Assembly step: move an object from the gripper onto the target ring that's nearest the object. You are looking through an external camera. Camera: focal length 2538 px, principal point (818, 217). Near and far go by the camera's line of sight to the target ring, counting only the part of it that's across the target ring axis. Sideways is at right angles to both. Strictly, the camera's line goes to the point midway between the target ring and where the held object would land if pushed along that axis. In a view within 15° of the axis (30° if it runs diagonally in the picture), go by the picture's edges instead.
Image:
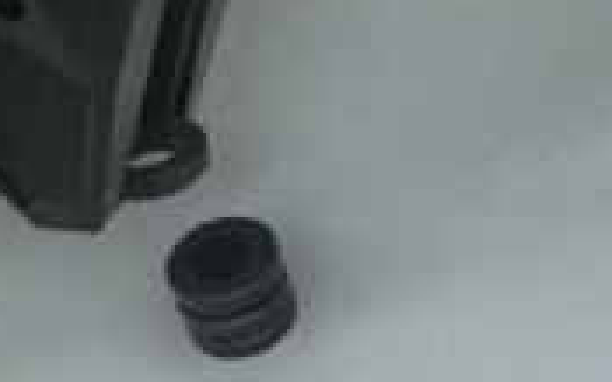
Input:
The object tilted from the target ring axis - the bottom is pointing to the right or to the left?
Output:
Left

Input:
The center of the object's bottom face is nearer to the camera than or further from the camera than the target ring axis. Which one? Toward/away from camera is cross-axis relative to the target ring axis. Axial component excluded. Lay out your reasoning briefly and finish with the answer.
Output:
Bottom at (153, 169), target ring at (221, 256)
Gap along the axis ≈ 9.6 mm
Pushed straight on, it lands at (186, 249)
Its miss has a component of 19.0 px further from the camera
Scale that way ≈ 8.41 px/mm
Offset = 19.0 / 8.41 = 2.3 mm
=> Further

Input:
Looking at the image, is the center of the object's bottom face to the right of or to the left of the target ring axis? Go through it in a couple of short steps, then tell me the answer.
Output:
Bottom at (153, 169), target ring at (221, 256)
Gap along the axis ≈ 9.6 mm
Pushed straight on, it lands at (186, 249)
Its miss has a component of 29.6 px to the left
Scale that way ≈ 12.38 px/mm
Offset = 29.6 / 12.38 = 2.4 mm
=> Left

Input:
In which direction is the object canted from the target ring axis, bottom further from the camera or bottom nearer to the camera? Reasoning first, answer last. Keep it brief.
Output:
If it were straight, the object would be seen about 48° from end-on
It's seen about 58° from end-on
Its upper end leans 58 - 48 = 10° further from the camera, so its bottom points nearer to the camera
=> Nearer

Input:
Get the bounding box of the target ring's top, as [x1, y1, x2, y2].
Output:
[164, 213, 278, 299]

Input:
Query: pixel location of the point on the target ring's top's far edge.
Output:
(206, 219)

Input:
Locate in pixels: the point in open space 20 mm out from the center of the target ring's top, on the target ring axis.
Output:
(151, 82)

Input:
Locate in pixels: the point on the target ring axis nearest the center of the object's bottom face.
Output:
(189, 175)
